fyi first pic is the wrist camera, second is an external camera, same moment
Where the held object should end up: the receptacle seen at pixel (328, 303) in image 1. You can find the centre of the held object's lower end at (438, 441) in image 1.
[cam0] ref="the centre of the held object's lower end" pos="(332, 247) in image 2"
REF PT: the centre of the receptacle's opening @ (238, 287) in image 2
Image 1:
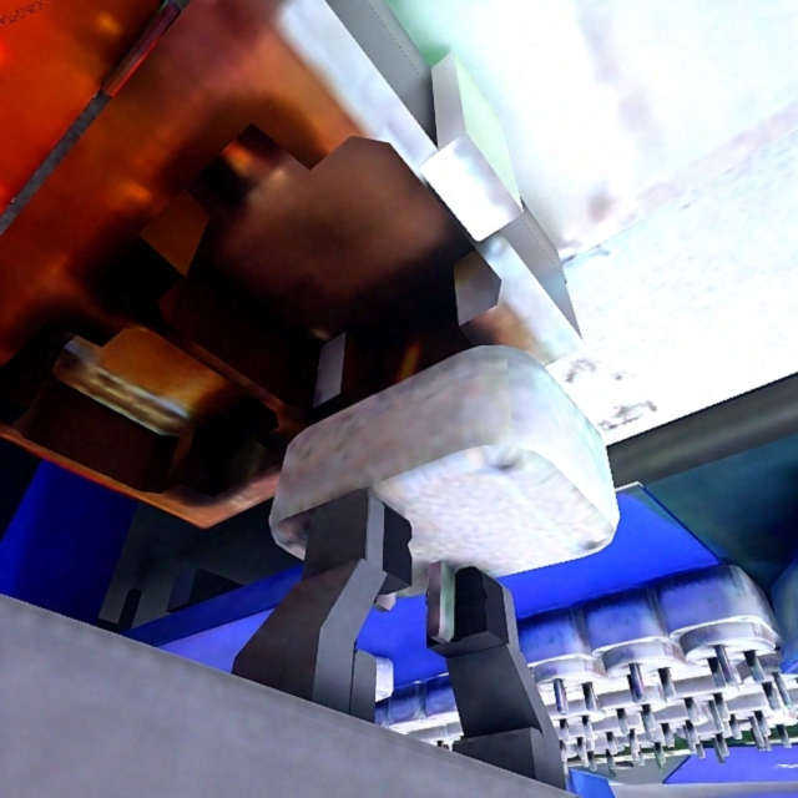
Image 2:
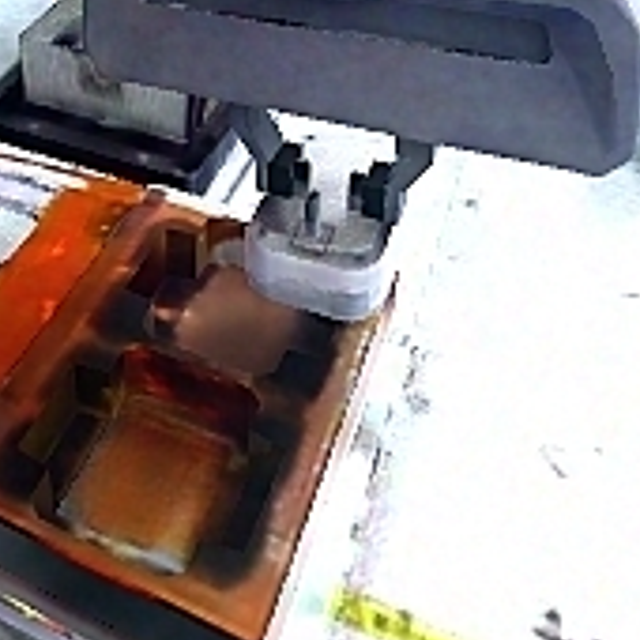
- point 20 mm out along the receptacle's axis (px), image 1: (322, 352)
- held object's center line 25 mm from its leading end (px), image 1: (435, 522)
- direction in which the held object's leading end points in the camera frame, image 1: [0.08, -0.75, 0.65]
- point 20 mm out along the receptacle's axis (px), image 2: (240, 254)
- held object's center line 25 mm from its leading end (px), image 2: (333, 203)
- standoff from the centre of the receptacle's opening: 31.4 mm
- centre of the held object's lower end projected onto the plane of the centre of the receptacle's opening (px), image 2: (326, 300)
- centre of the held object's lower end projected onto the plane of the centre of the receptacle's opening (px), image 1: (434, 361)
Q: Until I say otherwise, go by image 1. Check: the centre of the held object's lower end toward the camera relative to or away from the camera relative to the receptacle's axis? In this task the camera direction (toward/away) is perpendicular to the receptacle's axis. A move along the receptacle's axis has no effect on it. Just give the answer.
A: away
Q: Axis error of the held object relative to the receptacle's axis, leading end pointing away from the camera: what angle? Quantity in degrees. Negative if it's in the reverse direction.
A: 0.1
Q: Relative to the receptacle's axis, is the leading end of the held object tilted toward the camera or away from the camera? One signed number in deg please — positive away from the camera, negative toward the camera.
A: 0.1
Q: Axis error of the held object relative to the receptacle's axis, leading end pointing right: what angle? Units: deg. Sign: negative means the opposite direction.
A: 4.1
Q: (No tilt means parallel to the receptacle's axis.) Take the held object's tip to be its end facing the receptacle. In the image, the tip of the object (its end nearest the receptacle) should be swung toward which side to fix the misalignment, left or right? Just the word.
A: left
